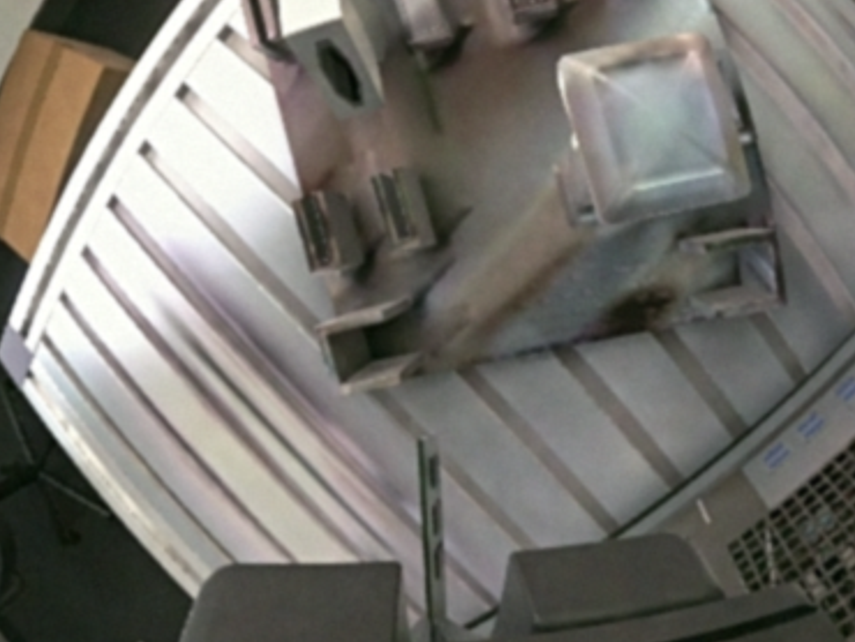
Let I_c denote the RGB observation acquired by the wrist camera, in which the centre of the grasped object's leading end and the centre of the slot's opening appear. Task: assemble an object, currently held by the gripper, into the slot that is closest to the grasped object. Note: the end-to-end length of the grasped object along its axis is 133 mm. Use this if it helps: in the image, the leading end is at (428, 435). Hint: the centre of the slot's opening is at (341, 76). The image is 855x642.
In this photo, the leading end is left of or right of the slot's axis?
right
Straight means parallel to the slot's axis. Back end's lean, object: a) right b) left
b
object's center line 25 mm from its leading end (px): (433, 517)
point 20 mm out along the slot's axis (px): (348, 118)
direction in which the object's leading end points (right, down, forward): [-0.06, -1.00, 0.05]
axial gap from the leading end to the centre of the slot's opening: 131.0 mm
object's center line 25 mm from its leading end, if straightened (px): (441, 517)
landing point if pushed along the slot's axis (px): (365, 72)
